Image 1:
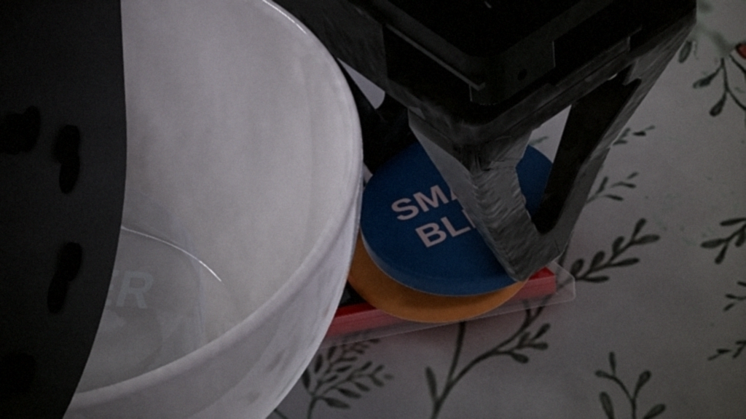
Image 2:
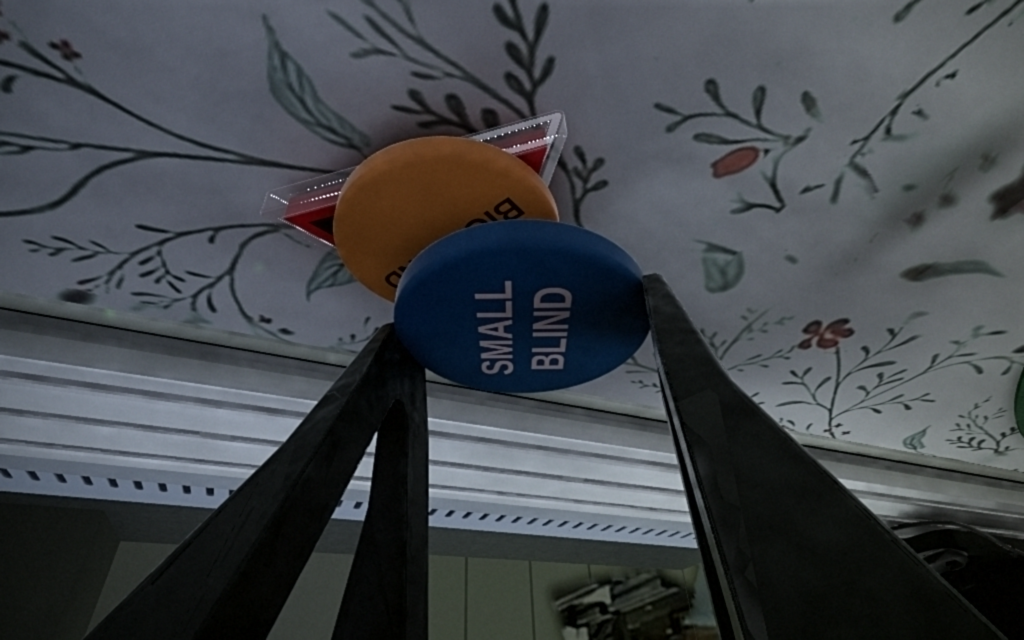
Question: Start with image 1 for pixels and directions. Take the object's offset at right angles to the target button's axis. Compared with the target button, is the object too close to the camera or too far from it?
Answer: Too close
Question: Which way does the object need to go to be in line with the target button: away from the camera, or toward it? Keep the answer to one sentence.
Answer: It needs to go away from the camera.
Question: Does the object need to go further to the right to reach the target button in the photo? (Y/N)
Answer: N
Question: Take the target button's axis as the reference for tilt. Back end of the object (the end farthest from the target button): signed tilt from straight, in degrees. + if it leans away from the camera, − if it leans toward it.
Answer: 2°
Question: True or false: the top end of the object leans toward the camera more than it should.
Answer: False
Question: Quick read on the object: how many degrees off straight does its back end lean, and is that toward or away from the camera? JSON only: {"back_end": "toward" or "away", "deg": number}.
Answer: {"back_end": "away", "deg": 2}
